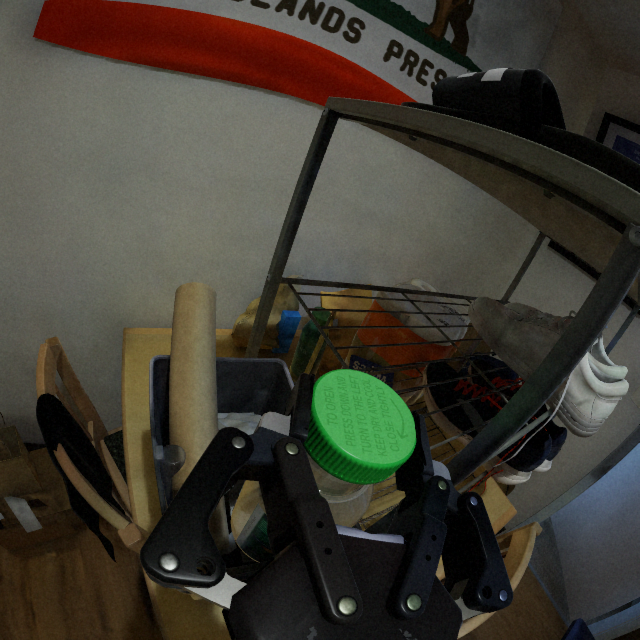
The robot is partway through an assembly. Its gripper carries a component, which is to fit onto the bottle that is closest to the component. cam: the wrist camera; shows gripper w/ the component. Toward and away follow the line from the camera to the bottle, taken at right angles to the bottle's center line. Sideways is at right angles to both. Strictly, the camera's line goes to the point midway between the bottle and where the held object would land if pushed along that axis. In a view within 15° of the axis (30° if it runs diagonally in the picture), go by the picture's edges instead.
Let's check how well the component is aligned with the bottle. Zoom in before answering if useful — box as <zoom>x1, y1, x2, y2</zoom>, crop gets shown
<zoom>240, 310, 440, 510</zoom>
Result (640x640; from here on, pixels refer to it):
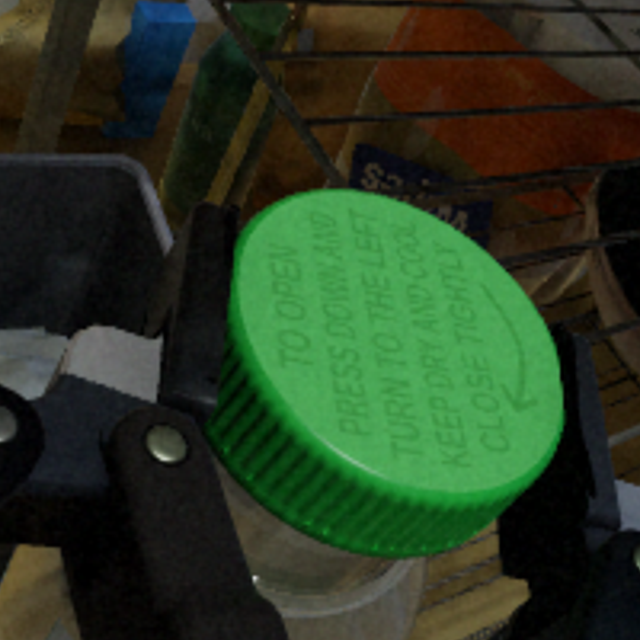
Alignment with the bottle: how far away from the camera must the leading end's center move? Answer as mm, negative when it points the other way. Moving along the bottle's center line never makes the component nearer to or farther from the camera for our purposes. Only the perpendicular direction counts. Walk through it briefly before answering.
Leading end at (357, 390), bottle at (326, 424)
Gap along the axis ≈ 13.3 mm
Pushed straight on, it lands at (324, 435)
Its miss has a component of 10.0 px towards the camera
Scale that way ≈ 4.47 px/mm
Offset = 10.0 / 4.47 = 2.2 mm
Final answer: 2.2
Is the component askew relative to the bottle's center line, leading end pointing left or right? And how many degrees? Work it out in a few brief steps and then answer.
Leading end at (357, 390)
10 mm back along its center line: (387, 355)
If it were straight, that would be at (384, 353)
The difference has a component of 4.4 px right
At about 6.57 px/mm, that's 4.4 / 6.57 = 0.7 mm
Its back end leans asin(0.7 / 10) = 4° that way, so its leading end points left
Final answer: Left, 4°
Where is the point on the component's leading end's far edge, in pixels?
(425, 293)
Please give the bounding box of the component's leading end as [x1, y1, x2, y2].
[178, 245, 515, 560]
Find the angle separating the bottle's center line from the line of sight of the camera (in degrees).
42°
